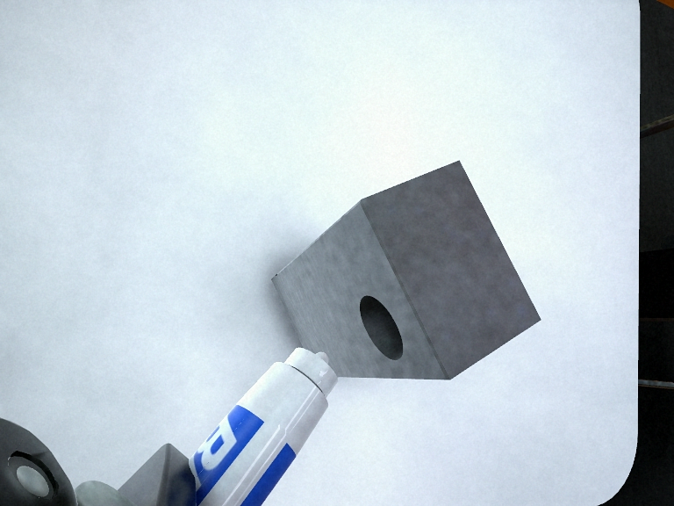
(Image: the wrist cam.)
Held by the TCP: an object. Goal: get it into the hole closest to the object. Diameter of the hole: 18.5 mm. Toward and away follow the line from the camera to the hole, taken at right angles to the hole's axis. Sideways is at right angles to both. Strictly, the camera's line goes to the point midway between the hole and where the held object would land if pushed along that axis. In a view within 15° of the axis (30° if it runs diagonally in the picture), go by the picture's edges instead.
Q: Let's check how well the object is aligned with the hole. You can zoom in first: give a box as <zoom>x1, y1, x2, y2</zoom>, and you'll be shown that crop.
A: <zoom>120, 86, 540, 506</zoom>
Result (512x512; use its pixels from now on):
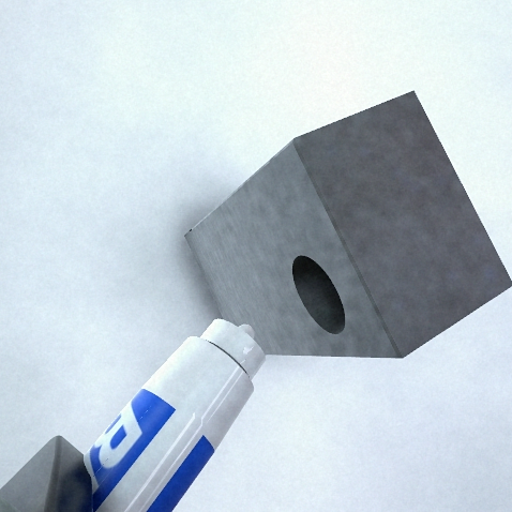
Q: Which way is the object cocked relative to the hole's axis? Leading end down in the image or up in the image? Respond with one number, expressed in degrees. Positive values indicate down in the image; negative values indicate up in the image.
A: -22
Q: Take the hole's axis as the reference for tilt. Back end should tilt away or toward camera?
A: away
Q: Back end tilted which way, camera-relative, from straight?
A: Toward the camera.
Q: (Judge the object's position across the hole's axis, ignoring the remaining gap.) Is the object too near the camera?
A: Yes
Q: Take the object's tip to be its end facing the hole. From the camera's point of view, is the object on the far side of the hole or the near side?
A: The near side
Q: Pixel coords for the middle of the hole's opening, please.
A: (317, 294)
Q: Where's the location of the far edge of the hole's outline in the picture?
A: (302, 302)
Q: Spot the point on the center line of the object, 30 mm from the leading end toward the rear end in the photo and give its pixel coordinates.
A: (146, 460)
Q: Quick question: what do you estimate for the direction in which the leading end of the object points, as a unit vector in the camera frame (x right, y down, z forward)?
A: [0.58, -0.64, 0.50]
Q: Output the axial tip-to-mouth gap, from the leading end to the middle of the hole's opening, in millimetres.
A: 17.8 mm
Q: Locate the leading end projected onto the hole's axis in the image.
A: (247, 333)
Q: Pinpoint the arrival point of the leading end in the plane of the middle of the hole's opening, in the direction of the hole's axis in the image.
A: (322, 287)
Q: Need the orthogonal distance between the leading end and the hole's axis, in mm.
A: 4.2 mm
